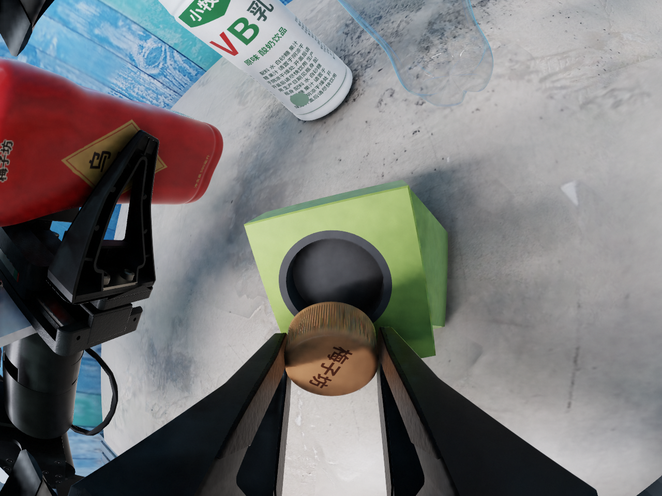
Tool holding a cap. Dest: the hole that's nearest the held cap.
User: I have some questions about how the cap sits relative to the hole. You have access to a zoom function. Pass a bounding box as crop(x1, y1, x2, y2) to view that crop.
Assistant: crop(230, 170, 510, 450)
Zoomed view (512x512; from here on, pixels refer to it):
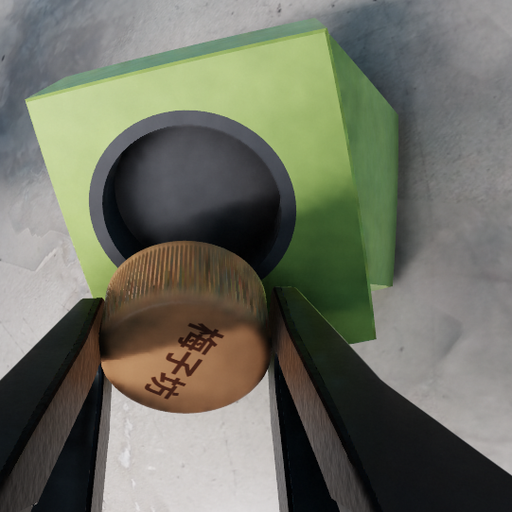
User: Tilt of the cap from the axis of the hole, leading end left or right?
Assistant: Left
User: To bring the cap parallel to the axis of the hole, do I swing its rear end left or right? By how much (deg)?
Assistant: 8 deg left
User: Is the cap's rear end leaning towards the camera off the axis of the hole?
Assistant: No
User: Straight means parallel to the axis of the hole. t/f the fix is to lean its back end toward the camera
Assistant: true
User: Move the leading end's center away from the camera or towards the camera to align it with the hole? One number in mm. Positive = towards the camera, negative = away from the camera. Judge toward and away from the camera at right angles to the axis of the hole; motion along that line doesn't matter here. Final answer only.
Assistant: +17.1
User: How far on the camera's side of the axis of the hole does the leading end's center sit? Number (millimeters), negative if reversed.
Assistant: -17.1
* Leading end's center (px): [185, 306]
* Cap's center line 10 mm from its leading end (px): [184, 342]
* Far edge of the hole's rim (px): [170, 286]
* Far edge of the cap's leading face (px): [168, 359]
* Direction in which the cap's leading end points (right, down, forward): [0.02, -0.39, 0.92]
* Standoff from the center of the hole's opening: 4.3 mm
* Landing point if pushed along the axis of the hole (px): [188, 294]
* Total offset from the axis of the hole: 17.5 mm
